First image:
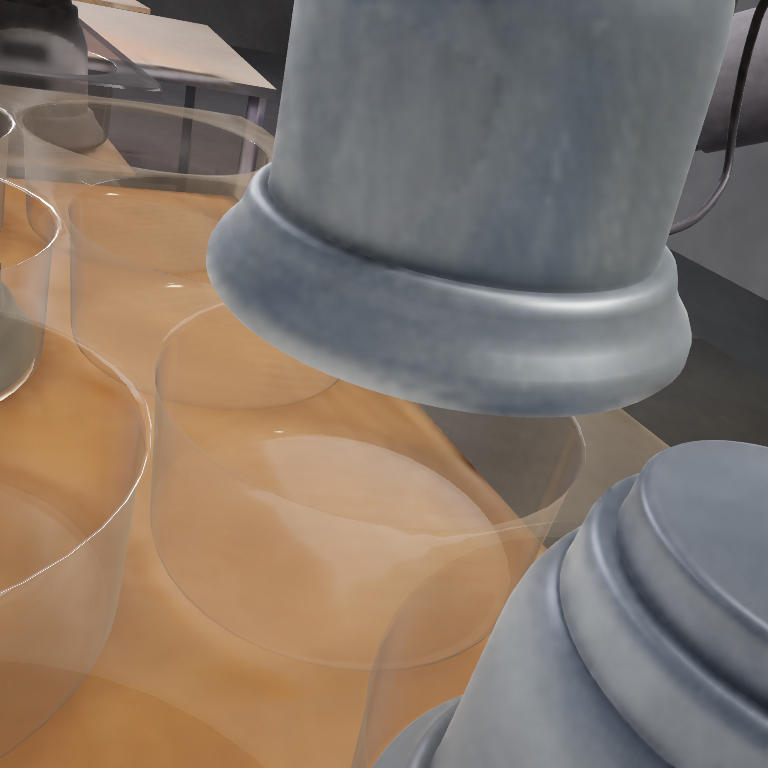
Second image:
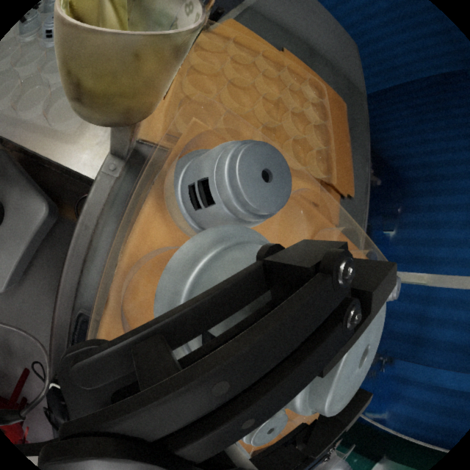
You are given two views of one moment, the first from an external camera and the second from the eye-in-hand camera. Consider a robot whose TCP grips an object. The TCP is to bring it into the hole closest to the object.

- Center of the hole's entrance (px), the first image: (375, 388)
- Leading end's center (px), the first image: (446, 288)
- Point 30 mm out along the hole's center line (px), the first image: (404, 271)
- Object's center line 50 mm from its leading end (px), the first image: (509, 10)
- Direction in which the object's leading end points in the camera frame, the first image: [-0.16, 0.85, 0.50]
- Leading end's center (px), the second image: (228, 302)
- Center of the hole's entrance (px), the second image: (190, 314)
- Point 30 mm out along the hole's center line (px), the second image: (207, 330)
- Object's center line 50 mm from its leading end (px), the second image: (296, 332)
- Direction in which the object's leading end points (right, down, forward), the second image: [-0.60, -0.03, 0.80]
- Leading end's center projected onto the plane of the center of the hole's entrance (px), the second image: (203, 288)
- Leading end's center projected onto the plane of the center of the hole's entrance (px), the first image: (404, 440)

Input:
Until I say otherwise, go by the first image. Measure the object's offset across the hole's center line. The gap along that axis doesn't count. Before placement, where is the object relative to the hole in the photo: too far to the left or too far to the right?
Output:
It's too far to the right.

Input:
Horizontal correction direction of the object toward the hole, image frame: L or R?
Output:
L

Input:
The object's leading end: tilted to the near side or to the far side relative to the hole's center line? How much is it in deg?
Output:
Far side, 3°

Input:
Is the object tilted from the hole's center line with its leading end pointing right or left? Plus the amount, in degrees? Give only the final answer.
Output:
Right, 3°

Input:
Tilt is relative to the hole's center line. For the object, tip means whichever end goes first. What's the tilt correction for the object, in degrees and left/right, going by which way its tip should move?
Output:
3° left

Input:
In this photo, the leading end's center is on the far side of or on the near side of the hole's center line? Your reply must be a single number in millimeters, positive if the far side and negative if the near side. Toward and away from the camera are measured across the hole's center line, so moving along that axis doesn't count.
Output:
-19.9

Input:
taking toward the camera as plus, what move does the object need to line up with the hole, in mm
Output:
-19.9 mm
